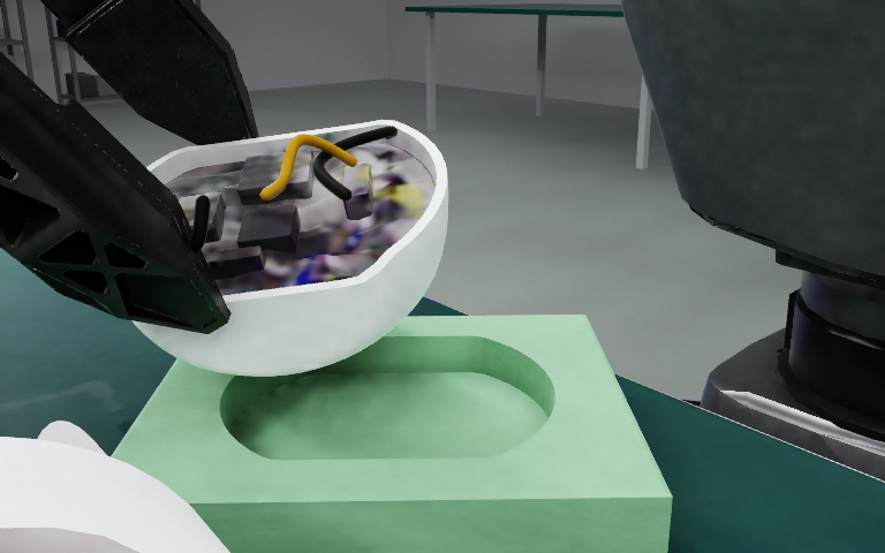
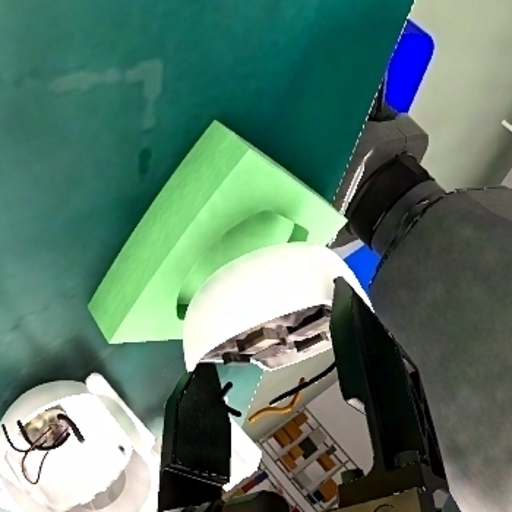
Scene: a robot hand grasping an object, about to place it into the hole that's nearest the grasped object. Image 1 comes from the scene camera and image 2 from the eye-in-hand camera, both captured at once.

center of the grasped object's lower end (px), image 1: [299, 292]
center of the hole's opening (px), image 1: [389, 388]
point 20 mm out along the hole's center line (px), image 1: [387, 312]
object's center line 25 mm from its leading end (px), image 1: [274, 209]
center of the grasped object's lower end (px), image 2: [265, 281]
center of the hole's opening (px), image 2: [246, 272]
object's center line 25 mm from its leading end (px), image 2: [285, 336]
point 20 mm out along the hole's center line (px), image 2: [271, 300]
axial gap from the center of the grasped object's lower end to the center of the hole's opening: 21.4 mm
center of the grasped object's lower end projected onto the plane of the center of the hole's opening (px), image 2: [235, 248]
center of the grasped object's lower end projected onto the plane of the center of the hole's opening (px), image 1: [303, 370]
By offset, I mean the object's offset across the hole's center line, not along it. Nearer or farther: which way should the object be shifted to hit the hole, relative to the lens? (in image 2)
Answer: Farther
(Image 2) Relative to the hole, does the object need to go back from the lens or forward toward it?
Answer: Back from the lens, 24.8 mm.
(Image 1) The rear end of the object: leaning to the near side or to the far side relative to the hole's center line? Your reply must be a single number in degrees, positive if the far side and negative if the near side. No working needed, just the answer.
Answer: -18
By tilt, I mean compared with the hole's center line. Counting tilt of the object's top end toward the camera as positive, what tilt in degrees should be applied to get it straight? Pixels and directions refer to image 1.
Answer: -18°
